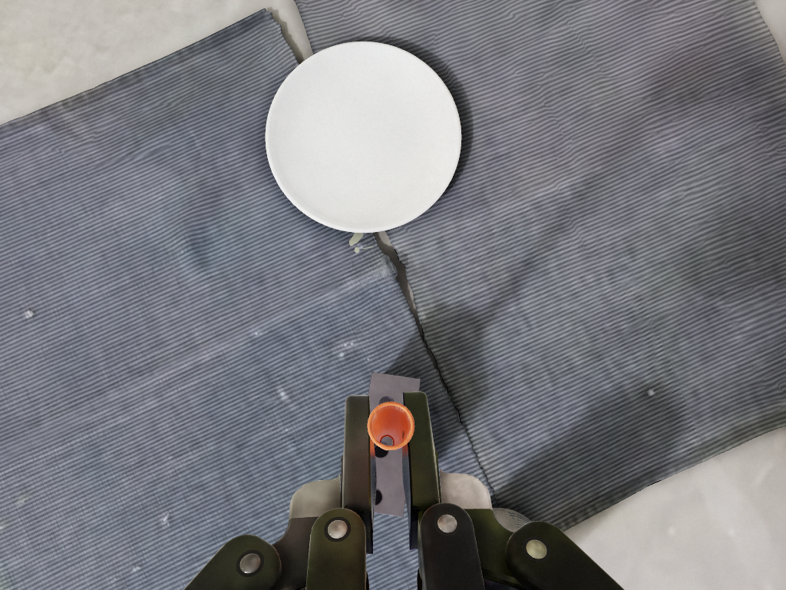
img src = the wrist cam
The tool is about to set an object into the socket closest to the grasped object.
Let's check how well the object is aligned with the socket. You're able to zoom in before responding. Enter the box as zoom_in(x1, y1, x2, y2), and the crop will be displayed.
zoom_in(340, 380, 440, 480)
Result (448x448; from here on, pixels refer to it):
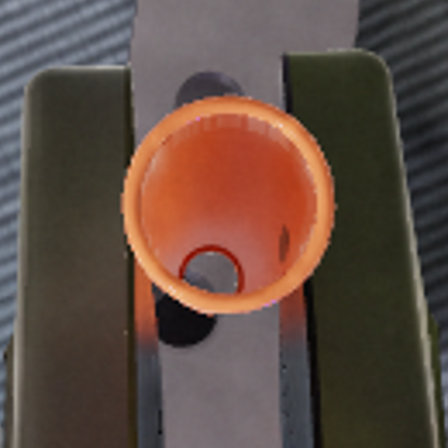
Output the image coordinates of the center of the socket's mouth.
(181, 308)
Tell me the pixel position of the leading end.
(210, 279)
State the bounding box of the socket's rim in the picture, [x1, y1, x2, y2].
[143, 269, 219, 347]
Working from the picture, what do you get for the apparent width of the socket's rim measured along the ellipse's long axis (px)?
78 px
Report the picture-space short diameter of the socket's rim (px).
75 px
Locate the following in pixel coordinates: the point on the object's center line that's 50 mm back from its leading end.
(212, 273)
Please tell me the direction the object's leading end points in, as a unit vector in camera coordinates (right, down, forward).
[-0.01, 0.26, 0.96]
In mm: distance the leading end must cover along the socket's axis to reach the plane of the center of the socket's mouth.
Unclear from nearly end-on: probably 3 to 37 mm. A side view would help.
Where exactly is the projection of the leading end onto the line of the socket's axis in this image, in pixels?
(181, 301)
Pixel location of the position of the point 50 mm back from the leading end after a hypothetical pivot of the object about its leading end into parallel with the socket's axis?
(215, 223)
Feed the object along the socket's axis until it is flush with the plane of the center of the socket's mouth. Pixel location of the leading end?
(210, 287)
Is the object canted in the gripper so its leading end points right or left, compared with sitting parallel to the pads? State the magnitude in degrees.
Right, 1°
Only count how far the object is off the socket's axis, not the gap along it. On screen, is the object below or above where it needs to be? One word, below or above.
above
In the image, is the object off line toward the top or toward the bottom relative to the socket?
Toward the top
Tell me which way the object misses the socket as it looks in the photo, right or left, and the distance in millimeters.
Right, 3.7 millimeters
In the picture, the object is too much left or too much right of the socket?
Too much right
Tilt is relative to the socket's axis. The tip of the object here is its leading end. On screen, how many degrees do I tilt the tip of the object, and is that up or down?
6°, down
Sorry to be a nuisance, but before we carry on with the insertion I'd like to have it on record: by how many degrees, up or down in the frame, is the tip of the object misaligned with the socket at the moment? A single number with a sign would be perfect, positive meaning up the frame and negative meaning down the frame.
+6°
